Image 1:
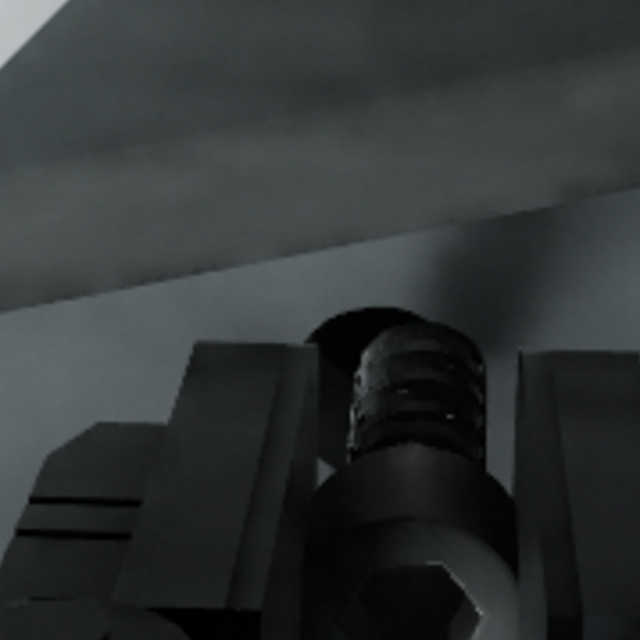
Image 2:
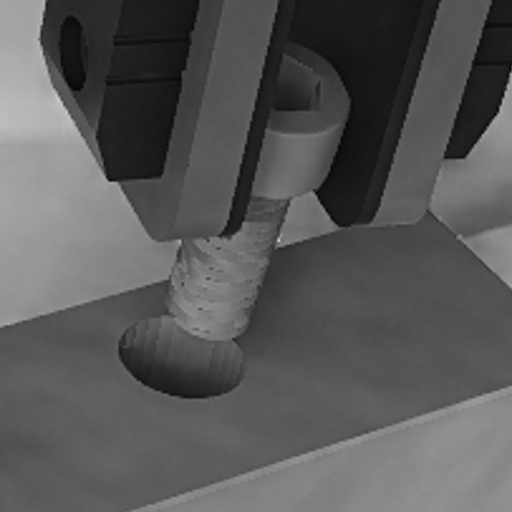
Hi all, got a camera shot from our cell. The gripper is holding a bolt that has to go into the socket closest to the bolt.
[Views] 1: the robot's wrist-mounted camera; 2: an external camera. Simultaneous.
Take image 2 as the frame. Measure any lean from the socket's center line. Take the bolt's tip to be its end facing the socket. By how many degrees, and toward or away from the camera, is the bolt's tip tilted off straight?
6 degrees, away from the camera.

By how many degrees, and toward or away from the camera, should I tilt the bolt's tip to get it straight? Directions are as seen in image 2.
6 degrees, toward the camera.

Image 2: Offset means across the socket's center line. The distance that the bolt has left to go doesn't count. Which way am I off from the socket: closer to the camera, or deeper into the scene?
Deeper into the scene.

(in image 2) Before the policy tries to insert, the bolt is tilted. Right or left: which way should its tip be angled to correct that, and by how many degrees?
Right, 4 degrees

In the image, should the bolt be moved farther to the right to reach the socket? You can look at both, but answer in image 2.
No

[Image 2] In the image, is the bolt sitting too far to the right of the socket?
Yes

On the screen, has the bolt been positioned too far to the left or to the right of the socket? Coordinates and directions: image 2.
It has been positioned too far to the right.
